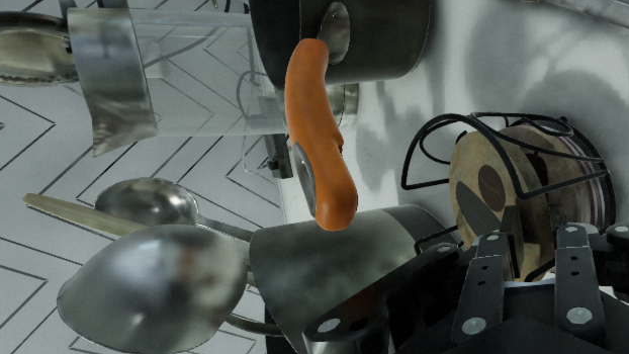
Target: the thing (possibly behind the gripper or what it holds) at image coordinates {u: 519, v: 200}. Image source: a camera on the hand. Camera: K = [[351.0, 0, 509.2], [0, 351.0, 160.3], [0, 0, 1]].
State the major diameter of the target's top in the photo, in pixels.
151
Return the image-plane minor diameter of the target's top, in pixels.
103
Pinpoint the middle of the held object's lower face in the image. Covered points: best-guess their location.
(499, 208)
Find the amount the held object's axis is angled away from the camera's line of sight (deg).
60
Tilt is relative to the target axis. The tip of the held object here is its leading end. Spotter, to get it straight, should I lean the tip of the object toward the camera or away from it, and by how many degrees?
Away from the camera, 9°
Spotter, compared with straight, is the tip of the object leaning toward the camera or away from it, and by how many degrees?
Toward the camera, 9°
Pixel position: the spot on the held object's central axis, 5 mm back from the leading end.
(492, 210)
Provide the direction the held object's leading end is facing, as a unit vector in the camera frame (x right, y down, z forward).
[0.81, -0.20, 0.56]
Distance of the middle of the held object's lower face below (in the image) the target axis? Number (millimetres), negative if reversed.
+0.6
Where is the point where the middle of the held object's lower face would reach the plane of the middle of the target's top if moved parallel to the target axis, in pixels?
(519, 201)
